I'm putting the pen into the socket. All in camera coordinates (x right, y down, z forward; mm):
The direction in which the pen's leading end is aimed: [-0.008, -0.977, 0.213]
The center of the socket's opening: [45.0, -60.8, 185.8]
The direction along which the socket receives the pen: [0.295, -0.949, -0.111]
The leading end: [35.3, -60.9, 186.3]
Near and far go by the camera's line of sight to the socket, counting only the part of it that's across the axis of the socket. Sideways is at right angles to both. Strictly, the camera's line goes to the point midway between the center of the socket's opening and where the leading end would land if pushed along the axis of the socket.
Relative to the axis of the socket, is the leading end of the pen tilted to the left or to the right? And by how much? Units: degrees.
19° left
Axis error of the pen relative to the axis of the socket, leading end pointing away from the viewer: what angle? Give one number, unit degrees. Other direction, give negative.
17
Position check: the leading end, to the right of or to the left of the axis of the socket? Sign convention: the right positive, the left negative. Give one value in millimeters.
-9
